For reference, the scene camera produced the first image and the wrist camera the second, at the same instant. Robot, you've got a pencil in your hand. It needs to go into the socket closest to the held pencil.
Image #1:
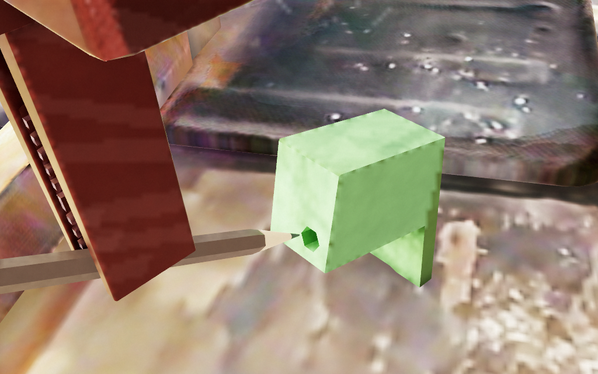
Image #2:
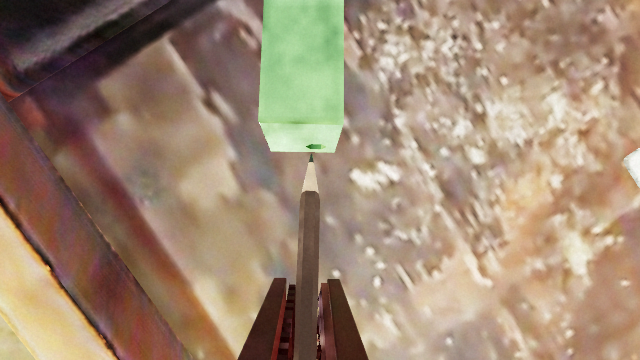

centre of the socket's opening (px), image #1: (310, 239)
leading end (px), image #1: (298, 235)
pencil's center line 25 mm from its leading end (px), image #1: (234, 244)
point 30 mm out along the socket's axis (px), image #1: (230, 273)
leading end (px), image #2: (311, 153)
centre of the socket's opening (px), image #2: (316, 146)
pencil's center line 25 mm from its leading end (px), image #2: (309, 217)
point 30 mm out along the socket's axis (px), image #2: (314, 225)
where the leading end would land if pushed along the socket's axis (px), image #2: (311, 145)
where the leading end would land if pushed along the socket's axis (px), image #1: (306, 231)

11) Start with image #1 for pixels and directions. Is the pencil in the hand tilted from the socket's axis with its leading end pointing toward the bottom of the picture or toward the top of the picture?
down

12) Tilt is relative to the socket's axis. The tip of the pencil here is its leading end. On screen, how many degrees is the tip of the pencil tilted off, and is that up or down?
10°, down

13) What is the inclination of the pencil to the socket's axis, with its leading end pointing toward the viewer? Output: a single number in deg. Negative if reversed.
-9

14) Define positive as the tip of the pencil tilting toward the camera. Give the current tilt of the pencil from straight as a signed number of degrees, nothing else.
-9
